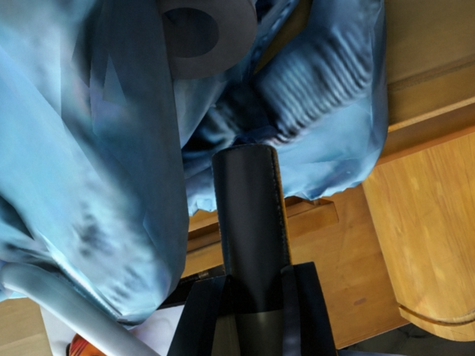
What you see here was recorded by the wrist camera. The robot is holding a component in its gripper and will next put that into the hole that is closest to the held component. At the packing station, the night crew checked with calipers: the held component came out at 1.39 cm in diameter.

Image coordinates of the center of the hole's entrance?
(186, 34)

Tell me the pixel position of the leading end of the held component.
(243, 152)

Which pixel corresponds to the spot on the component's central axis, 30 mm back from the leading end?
(262, 297)

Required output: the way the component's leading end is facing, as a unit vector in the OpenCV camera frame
[-0.13, -0.99, 0.08]

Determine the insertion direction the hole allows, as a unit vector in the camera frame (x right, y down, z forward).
[-0.12, -0.95, 0.28]

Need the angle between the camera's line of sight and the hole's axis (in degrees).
48°

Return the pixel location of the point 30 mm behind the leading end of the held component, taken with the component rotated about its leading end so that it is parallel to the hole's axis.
(262, 298)

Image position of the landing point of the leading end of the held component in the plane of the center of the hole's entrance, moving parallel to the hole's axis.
(226, 23)

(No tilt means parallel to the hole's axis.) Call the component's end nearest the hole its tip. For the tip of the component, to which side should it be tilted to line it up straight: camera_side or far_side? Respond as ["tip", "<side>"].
["tip", "far_side"]

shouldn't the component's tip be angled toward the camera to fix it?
no

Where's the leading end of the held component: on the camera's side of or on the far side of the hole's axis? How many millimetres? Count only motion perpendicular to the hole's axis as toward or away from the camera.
camera's side, 2.6 mm

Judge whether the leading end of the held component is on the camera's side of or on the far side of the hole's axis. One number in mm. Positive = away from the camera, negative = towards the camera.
-2.6
